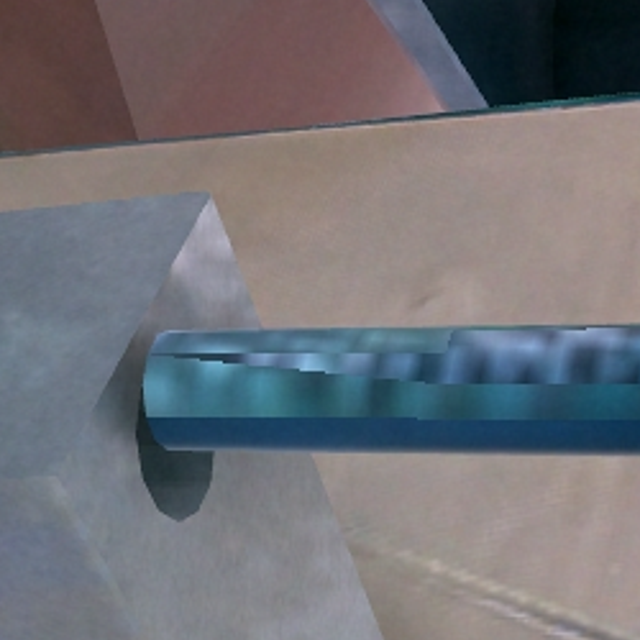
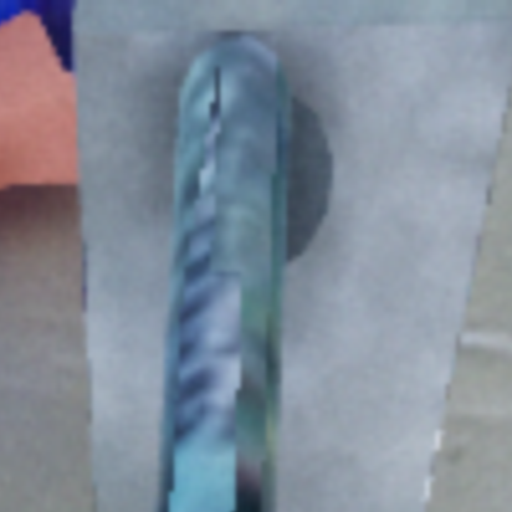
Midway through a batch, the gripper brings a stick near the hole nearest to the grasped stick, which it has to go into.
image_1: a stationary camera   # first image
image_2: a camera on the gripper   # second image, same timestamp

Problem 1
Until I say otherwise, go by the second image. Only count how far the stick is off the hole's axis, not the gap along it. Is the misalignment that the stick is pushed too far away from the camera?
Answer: No

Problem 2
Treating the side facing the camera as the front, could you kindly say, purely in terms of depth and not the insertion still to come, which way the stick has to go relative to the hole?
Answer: Toward the back

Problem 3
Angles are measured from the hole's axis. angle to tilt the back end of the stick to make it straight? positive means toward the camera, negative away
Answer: +4°

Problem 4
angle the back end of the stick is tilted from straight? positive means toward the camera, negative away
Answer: -4°

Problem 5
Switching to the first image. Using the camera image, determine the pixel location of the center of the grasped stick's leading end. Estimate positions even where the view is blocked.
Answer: (169, 390)

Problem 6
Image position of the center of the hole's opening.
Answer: (177, 438)

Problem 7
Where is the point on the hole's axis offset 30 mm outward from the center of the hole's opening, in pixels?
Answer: (493, 425)

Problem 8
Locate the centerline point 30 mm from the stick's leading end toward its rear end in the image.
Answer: (511, 390)

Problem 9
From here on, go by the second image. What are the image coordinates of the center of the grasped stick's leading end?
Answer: (234, 109)

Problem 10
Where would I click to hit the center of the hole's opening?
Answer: (255, 187)

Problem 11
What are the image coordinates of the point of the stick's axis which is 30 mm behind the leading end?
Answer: (221, 377)

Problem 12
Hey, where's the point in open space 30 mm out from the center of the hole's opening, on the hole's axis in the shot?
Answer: (242, 417)

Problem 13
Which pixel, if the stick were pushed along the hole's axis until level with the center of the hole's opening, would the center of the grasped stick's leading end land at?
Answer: (235, 86)

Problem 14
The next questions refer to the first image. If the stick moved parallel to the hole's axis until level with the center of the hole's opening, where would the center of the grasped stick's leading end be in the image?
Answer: (138, 392)
